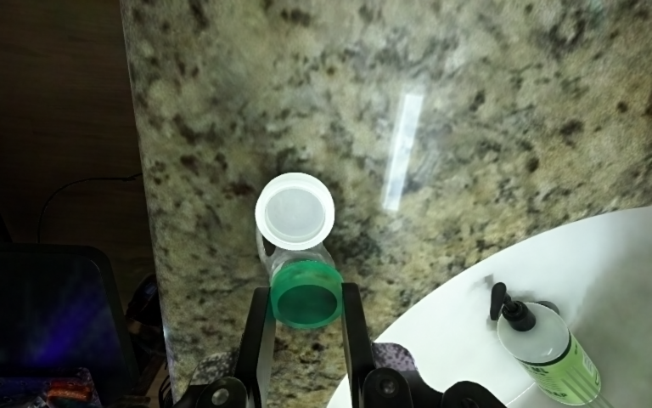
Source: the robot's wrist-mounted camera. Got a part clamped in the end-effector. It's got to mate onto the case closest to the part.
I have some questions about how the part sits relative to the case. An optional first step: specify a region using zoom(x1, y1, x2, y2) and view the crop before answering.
zoom(220, 190, 380, 350)
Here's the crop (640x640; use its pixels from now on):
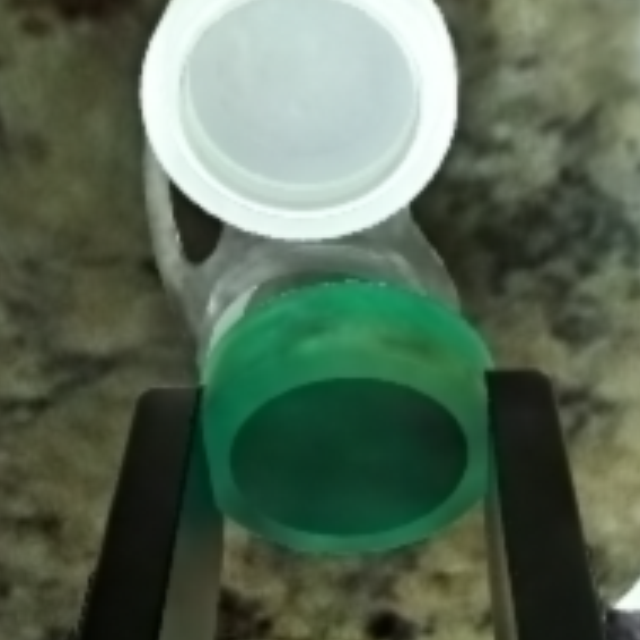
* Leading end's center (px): [349, 389]
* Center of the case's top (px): [318, 365]
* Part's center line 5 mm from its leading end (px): [349, 427]
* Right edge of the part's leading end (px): [493, 390]
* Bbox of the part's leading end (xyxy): [202, 280, 494, 483]
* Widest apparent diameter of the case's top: 244 px
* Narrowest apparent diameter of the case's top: 197 px
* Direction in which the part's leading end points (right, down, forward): [-0.06, -0.52, 0.85]
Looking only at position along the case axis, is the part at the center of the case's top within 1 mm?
No
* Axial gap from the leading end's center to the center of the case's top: 5.9 mm
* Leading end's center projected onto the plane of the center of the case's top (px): [350, 353]
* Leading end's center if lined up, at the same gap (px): [316, 400]
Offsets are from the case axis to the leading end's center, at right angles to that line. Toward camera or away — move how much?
1.7 mm away from the camera.
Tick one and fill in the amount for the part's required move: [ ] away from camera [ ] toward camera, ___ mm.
Away from camera, 1.7 mm
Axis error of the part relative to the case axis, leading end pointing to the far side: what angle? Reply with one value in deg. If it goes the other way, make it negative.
-9
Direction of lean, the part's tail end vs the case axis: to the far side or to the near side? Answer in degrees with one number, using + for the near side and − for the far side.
-9
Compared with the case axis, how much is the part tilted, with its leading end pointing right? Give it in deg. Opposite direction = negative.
-2
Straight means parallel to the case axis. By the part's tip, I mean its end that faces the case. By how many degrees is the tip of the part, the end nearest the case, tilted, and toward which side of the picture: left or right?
2° to the left
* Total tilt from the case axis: 9 deg
